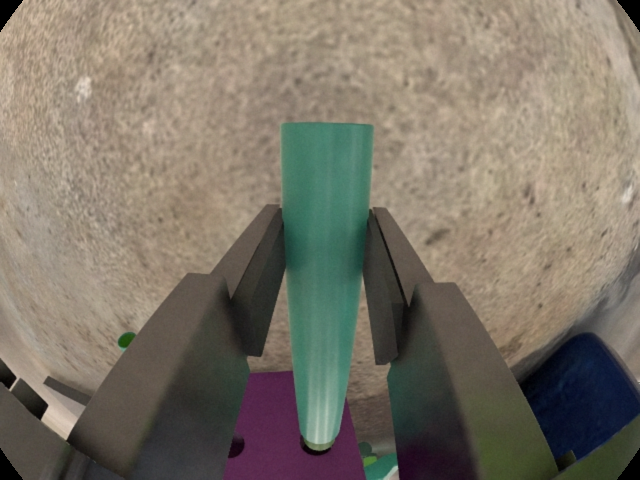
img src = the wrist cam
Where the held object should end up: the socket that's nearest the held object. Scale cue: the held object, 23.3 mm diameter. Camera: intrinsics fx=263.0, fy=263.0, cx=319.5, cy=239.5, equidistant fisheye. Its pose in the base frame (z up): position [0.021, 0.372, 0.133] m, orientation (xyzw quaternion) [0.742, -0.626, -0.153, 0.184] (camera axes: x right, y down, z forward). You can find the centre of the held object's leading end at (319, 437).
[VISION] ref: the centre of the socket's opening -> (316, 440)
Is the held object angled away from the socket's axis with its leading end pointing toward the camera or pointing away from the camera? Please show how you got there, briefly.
If it were straight, the held object would be seen about 19° from end-on
It's seen about 22° from end-on
Its rear end leans 22 - 19 = 3° away from the camera, so its leading end points toward the camera
Final answer: toward

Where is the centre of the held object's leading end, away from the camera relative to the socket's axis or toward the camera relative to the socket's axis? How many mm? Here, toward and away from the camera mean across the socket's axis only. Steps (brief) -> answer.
Leading end at (319, 437), socket at (316, 440)
Gap along the axis ≈ 31.2 mm
Pushed straight in, it lands at (319, 450)
Its miss has a component of 9.5 px toward the camera
Scale that way ≈ 1.17 px/mm
Offset = 9.5 / 1.17 = 8.1 mm
Final answer: 8.1 mm toward

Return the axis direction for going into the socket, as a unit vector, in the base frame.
[-0.99, -0.17, 0.00]

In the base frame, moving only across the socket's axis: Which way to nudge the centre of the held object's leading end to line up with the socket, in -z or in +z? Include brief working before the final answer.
Move right ≈ -1.9 mm, along [0.17, -0.99, -0.02]
Move away from the camera ≈ 8.1 mm, along [0.00, 0.02, -1.00]
z: -1.9 × -0.02 + 8.1 × -1.0 = -8.1 mm
Final answer: -z

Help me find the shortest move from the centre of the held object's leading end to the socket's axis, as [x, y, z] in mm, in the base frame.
[-0.3, 2.0, -8.0]

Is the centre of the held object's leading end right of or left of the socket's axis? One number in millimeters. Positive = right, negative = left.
1.9

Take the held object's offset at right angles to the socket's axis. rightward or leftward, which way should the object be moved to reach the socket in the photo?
leftward

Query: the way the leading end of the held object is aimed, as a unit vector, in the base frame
[-0.99, -0.16, 0.04]

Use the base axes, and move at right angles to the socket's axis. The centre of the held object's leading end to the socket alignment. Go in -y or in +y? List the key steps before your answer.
Move right ≈ -1.9 mm, along [0.17, -0.99, -0.02]
Move away from the camera ≈ 8.1 mm, along [0.00, 0.02, -1.00]
y: -1.9 × -0.99 + 8.1 × 0.02 = 2.0 mm
Final answer: +y

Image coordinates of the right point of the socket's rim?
(333, 440)

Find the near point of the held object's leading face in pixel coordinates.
(319, 451)

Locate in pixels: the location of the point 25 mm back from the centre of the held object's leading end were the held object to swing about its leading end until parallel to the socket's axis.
(319, 423)
